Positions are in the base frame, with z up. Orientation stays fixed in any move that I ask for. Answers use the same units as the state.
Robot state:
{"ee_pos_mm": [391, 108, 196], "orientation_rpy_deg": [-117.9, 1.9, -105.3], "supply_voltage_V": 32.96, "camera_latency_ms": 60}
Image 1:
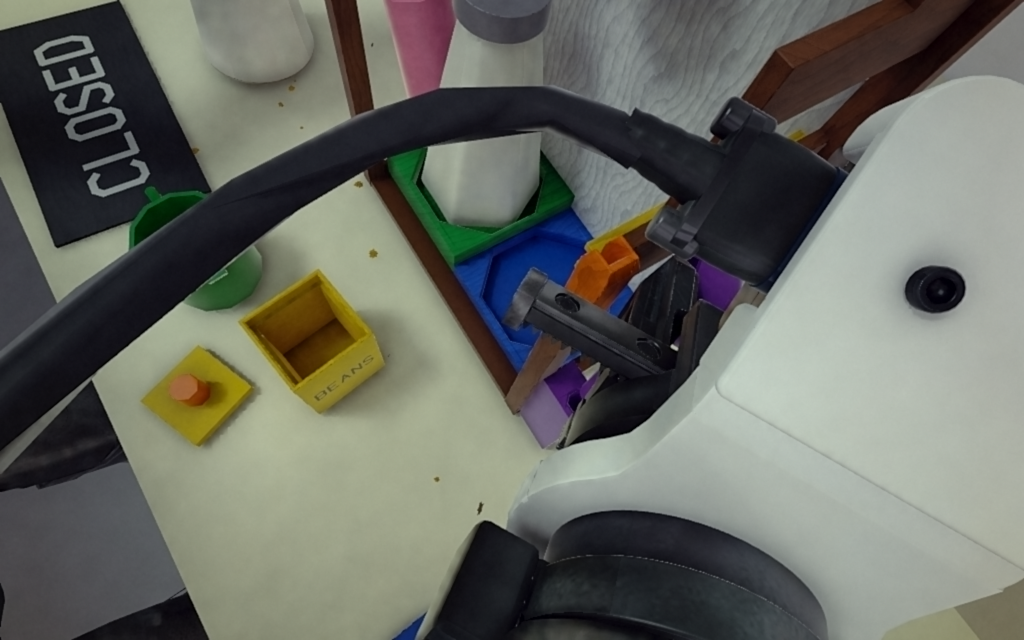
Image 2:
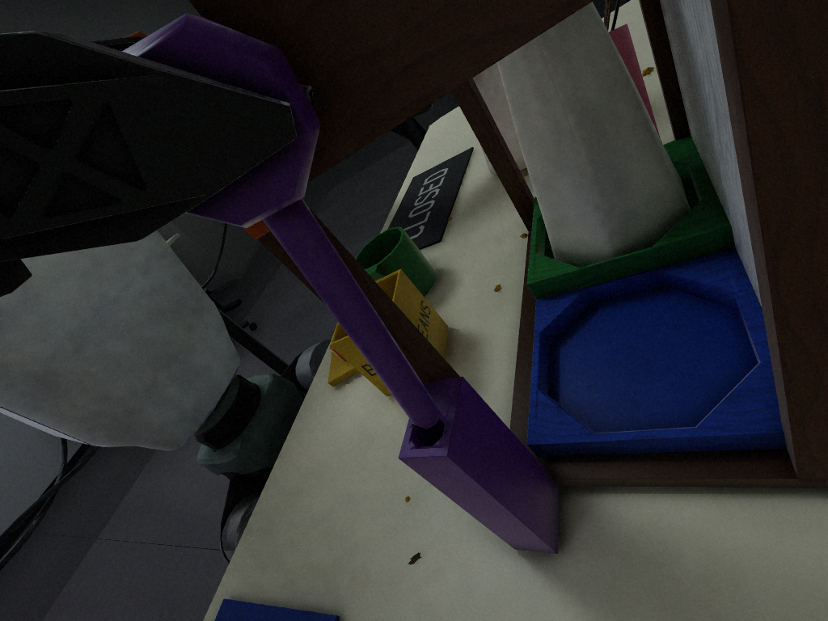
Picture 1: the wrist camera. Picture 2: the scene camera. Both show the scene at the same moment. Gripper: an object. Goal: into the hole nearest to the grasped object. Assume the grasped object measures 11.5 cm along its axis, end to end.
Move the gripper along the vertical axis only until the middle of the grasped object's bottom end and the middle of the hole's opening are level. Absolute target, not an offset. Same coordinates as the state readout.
[391, 108, 191]
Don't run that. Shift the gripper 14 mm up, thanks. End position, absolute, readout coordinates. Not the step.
[391, 108, 210]
